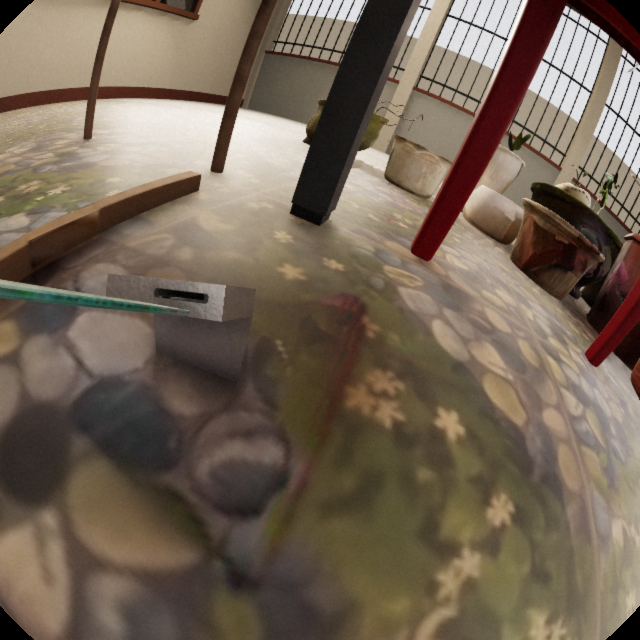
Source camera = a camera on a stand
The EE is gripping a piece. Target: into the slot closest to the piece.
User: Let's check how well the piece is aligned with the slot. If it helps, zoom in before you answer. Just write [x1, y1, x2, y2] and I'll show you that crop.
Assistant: [50, 220, 290, 460]
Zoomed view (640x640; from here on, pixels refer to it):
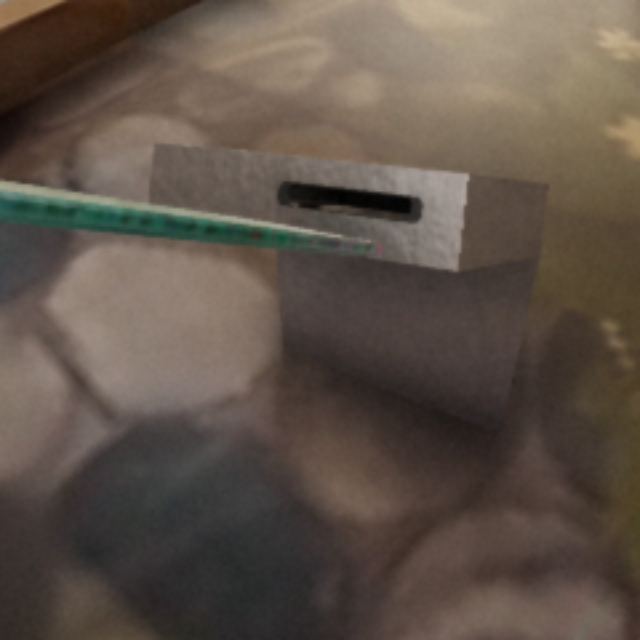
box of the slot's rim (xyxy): [286, 184, 411, 219]
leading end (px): (322, 239)

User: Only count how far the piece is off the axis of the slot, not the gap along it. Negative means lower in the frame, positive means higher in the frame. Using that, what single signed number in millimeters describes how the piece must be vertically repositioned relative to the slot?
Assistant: +4.0 mm

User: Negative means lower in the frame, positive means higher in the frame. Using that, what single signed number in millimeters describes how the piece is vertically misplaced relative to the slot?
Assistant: -4.0 mm

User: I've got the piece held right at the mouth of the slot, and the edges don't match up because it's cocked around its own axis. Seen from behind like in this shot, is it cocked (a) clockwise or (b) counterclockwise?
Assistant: a
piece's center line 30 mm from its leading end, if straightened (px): (114, 255)
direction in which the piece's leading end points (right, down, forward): [0.03, 0.04, 1.00]
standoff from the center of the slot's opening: 3.0 mm

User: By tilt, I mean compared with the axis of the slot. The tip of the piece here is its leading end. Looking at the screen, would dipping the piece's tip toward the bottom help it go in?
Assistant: No
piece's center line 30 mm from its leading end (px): (125, 212)

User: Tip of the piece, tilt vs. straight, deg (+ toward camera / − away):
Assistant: -2°

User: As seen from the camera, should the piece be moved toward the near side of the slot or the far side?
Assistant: near

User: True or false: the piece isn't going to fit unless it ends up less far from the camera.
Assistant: True
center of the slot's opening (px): (346, 201)
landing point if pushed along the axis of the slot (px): (336, 238)
